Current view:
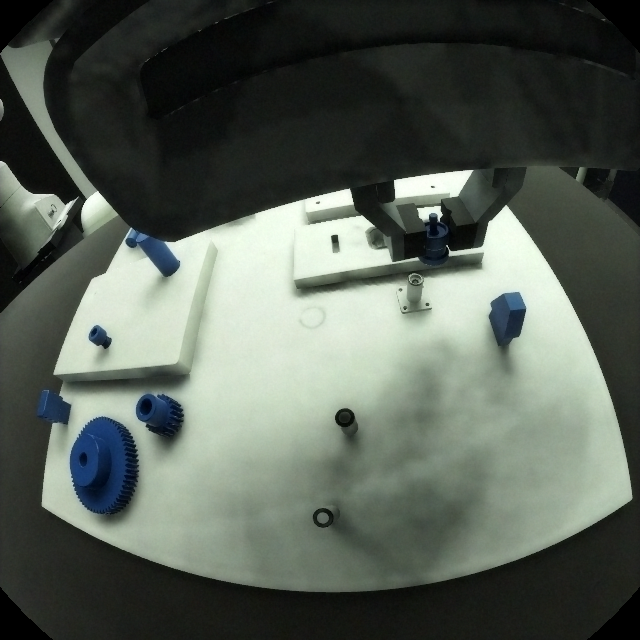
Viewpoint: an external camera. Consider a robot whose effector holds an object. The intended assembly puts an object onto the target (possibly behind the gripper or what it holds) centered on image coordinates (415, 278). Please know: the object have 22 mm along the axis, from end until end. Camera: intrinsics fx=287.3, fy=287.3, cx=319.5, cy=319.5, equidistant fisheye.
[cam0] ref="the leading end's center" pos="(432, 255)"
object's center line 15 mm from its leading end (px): (433, 229)
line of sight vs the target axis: 41 degrees
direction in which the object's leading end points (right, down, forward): [0.26, 0.58, 0.77]
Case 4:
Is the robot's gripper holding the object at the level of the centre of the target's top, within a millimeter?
no
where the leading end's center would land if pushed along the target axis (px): (429, 280)
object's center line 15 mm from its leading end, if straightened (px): (435, 230)
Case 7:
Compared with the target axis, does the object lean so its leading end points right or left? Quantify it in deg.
4 degrees right
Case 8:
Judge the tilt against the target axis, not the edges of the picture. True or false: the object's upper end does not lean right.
true
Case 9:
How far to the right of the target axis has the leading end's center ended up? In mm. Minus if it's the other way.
7.2
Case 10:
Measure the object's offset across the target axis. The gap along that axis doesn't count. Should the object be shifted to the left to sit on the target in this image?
Yes
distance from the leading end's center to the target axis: 7.2 mm
